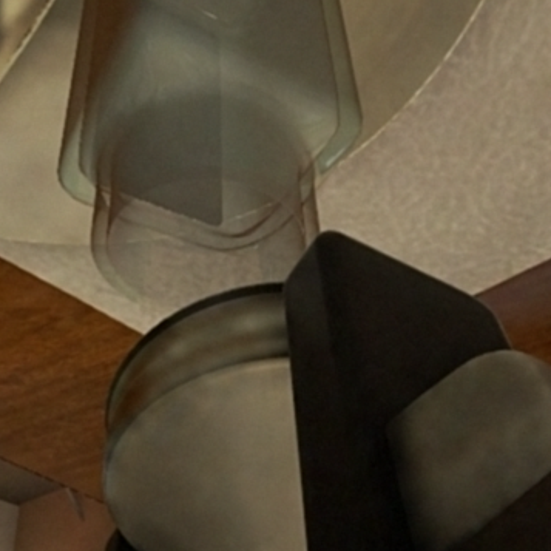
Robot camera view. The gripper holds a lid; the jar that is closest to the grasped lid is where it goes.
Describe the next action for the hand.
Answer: Swing the lid's back end 18° away from the camera, pivoting on its leading end. Move the lid 10 mm left and 9 mm away from the camera. Then guide it straight on.
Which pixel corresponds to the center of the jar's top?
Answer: (207, 253)
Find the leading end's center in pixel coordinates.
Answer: (283, 425)
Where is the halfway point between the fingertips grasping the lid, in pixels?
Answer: (267, 426)
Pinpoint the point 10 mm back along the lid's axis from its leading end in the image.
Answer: (289, 487)
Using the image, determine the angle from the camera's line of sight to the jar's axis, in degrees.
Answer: 49°
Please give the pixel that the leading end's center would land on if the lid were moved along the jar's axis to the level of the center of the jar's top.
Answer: (268, 214)
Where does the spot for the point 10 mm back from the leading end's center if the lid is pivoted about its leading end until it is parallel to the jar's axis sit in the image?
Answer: (288, 501)
